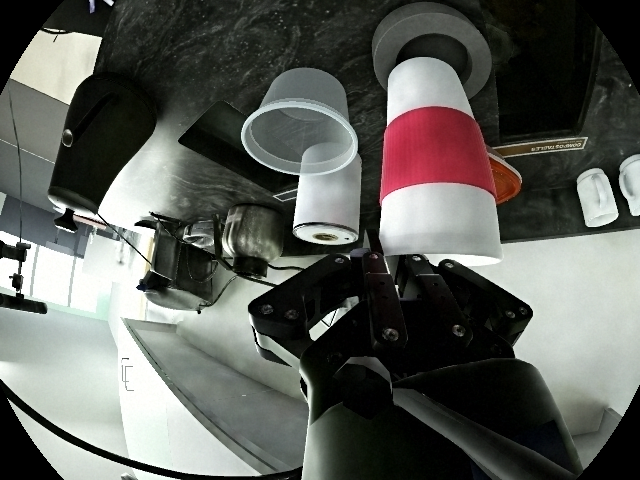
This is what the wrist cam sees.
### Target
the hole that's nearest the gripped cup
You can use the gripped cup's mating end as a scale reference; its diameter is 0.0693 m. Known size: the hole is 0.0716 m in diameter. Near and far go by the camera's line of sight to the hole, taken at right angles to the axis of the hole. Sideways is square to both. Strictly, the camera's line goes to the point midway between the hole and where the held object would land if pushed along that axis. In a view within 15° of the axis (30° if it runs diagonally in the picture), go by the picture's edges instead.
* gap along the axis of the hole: 3.9 mm
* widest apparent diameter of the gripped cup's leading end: 71 px
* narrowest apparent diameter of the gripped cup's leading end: 50 px
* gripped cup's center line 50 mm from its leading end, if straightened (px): (433, 120)
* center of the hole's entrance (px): (434, 67)
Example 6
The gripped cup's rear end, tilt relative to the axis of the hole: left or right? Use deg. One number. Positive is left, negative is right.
3
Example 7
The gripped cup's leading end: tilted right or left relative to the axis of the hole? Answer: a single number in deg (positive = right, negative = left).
3
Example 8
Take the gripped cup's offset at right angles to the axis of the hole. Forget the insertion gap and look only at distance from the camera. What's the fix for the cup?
Move it toward the camera.
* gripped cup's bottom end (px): (423, 83)
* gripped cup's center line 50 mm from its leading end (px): (431, 124)
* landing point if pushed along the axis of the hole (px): (423, 81)
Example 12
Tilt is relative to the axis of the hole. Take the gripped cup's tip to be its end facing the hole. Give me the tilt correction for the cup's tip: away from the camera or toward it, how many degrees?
Away from the camera, 5°
